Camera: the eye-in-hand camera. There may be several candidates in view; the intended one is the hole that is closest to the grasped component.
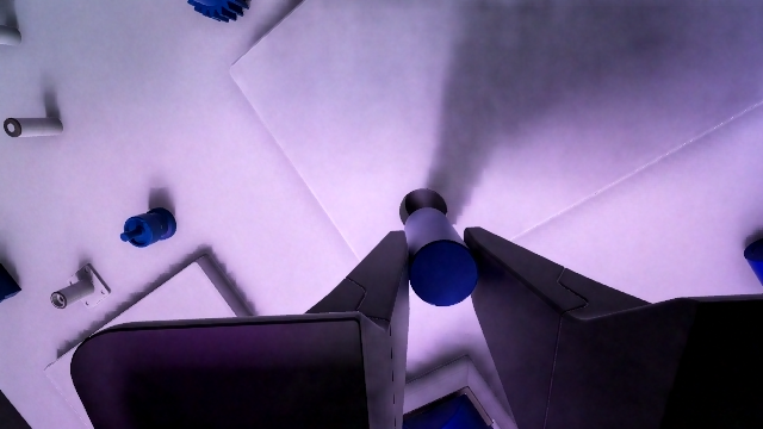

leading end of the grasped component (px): (427, 230)
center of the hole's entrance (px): (423, 212)
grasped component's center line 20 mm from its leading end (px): (432, 243)
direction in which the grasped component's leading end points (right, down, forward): [0.03, -0.16, 0.99]
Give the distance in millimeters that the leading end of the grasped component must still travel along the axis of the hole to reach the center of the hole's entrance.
Can't tell exactly from nearly end-on: probably 0 to 15 mm. A side view would help.
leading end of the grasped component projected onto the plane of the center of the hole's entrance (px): (428, 227)
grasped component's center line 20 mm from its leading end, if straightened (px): (421, 248)
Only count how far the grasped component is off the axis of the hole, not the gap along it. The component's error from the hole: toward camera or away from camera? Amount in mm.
Away from camera, 4.5 mm.
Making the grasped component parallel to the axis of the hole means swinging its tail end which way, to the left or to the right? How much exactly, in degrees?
7.5 degrees left
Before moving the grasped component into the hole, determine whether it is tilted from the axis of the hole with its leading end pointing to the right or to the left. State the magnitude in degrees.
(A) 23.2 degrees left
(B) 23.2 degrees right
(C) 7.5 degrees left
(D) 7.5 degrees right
C
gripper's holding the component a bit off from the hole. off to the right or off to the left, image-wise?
to the right
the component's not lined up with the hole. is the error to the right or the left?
to the right
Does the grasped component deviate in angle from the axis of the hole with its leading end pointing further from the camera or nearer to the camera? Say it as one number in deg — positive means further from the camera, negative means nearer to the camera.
7.5
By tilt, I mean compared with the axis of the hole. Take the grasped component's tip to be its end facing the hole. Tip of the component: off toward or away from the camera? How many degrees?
Away, 7.5°
